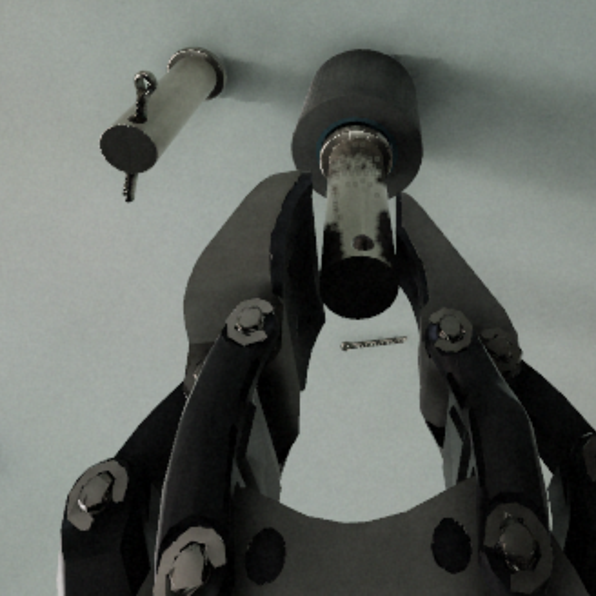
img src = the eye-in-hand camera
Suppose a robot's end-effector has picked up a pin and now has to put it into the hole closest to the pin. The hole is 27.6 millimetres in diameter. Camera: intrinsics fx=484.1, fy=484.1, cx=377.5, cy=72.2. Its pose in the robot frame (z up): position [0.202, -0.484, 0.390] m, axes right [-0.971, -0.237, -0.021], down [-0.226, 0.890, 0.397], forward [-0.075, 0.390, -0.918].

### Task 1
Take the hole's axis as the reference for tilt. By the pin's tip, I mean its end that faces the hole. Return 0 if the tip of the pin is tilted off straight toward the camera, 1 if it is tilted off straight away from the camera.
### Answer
1
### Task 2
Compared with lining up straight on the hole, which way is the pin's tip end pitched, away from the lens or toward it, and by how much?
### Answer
Away from the lens, 5°
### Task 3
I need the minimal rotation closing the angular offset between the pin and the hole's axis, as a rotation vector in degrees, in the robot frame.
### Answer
[-5, 3, 0]
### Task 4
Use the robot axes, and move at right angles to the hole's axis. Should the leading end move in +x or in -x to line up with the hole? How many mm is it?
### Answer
-x, 0.3 mm
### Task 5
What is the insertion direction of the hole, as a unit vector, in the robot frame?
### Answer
[0.00, 0.00, -1.00]
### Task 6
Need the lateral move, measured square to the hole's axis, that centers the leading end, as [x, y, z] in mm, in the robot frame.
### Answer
[-0.3, 1.7, 0.0]
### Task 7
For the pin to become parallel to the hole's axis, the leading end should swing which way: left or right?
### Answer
right
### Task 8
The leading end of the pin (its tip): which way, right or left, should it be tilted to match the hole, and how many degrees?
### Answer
Right, 4°
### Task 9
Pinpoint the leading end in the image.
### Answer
(356,157)
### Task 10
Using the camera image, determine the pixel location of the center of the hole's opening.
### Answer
(356,153)
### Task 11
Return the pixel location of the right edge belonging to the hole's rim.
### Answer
(392,157)
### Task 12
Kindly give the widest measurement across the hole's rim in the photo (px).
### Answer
73 px
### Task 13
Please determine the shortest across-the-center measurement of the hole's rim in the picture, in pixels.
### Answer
61 px
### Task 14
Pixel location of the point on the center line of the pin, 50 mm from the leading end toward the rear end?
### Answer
(358,248)
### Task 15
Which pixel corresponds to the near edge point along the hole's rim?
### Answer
(360,121)
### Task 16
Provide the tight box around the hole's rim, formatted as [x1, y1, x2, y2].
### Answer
[320, 121, 393, 183]
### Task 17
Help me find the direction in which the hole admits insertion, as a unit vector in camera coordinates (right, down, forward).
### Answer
[0.02, -0.40, 0.92]
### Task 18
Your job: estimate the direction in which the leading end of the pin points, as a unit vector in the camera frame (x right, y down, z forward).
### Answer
[-0.05, -0.33, 0.94]
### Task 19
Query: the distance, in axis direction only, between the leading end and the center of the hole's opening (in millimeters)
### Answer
5.5 mm
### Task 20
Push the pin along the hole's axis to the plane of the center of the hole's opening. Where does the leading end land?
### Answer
(357,149)
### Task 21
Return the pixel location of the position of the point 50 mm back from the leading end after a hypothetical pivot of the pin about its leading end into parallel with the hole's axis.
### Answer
(344,259)
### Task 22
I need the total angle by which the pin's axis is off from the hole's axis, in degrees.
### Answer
6 degrees
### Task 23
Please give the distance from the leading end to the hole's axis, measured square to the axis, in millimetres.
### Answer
1.8 mm
